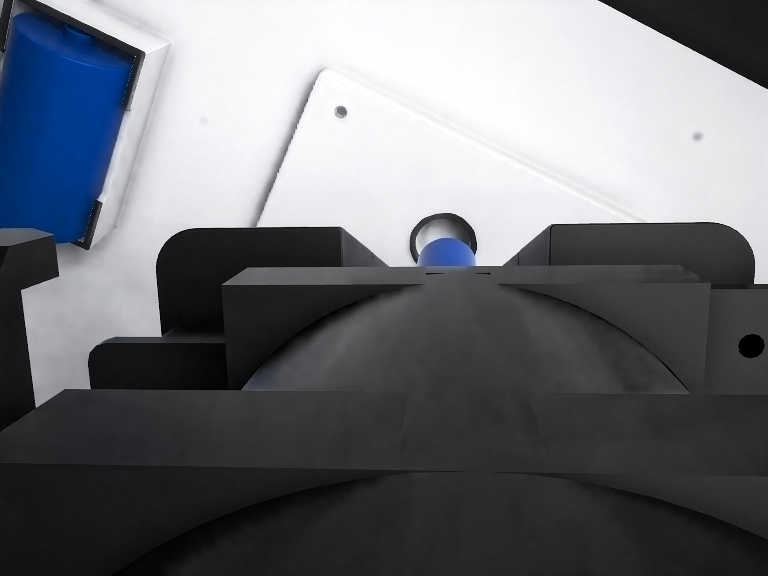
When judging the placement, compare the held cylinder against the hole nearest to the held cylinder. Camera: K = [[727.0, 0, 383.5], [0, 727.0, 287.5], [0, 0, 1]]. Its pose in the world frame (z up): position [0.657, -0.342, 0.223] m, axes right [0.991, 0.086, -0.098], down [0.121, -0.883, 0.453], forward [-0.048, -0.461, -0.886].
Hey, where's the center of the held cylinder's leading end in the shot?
(446, 264)

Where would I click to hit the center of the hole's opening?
(442, 244)

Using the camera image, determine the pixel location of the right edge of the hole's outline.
(470, 246)

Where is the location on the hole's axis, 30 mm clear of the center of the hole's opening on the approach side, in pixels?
(440, 288)

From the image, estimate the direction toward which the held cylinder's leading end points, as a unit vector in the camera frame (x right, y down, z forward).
[0.08, -0.45, 0.89]

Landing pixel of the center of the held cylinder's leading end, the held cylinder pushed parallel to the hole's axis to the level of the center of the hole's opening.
(448, 228)

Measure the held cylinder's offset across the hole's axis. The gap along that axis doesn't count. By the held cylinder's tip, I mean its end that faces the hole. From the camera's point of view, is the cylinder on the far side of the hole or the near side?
The near side

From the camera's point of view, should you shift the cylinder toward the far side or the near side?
The far side

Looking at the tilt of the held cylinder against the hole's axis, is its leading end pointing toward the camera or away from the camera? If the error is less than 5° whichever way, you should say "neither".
neither

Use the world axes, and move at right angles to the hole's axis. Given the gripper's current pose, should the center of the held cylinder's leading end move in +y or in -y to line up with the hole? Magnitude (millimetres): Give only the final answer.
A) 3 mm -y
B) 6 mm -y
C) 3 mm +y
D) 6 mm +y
B

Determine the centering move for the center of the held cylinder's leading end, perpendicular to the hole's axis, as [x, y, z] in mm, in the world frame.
[-1.0, -5.5, 0.0]

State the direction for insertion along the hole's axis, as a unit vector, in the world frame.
[0.00, 0.00, -1.00]
